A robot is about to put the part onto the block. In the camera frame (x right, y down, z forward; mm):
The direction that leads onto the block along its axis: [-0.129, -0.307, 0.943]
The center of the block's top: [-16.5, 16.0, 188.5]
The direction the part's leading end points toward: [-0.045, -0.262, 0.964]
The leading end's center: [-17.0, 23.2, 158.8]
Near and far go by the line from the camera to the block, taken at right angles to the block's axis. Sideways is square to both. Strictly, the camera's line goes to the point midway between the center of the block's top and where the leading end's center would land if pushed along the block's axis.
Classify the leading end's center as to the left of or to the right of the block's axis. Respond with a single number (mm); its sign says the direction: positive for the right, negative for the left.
-4.3
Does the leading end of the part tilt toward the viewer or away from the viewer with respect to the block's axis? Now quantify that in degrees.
3° away
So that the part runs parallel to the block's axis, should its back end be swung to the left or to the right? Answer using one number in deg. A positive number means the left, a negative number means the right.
-5
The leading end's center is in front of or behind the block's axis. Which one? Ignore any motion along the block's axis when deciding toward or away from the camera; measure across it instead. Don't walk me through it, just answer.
In front
